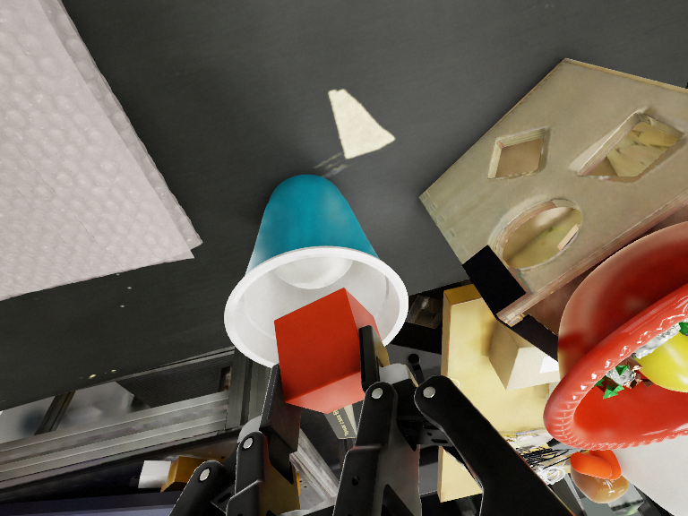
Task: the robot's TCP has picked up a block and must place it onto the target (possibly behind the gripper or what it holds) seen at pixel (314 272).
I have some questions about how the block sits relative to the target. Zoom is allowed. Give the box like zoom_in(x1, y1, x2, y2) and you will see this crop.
zoom_in(240, 200, 480, 440)
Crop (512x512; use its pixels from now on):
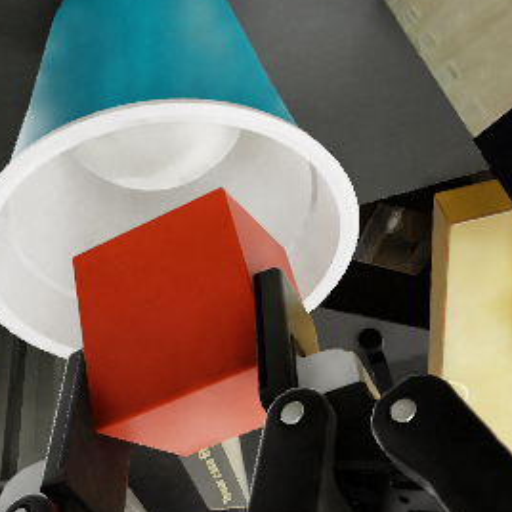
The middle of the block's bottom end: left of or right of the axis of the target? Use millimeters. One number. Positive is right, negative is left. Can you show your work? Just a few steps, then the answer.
Leading end at (184, 251), target at (157, 155)
Gap along the axis ≈ 35.4 mm
Pushed straight on, it lands at (172, 164)
Its miss has a component of 13.4 px right
Scale that way ≈ 3.27 px/mm
Offset = 13.4 / 3.27 = 4.1 mm
Answer: 4.1
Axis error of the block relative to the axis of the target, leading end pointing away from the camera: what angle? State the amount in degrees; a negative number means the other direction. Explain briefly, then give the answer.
If it were straight, the block would be seen about 49° from end-on
It's seen about 62° from end-on
Its back end leans 62 - 49 = 13° farther from the camera, so its leading end points closer to the camera
Answer: -13
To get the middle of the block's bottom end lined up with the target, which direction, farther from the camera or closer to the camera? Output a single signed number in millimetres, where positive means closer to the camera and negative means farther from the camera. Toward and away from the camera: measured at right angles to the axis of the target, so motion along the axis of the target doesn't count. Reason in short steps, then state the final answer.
Leading end at (184, 251), target at (157, 155)
Gap along the axis ≈ 35.4 mm
Pushed straight on, it lands at (172, 164)
Its miss has a component of 10.9 px farther from the camera
Scale that way ≈ 2.42 px/mm
Offset = 10.9 / 2.42 = 4.5 mm
Answer: 4.5
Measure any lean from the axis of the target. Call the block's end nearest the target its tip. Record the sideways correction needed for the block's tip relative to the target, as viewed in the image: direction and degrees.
Right, 5°
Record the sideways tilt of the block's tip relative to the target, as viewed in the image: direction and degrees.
Left, 5°
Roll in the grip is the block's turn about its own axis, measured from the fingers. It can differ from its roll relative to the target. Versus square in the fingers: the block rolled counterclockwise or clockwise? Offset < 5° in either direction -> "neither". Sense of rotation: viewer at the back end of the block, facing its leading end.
neither
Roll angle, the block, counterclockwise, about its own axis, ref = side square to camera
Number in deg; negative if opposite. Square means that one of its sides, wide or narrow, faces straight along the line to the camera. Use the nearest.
21
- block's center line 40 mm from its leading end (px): (219, 398)
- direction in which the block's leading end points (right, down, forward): [-0.24, -0.76, 0.60]
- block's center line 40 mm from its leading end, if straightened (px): (203, 385)
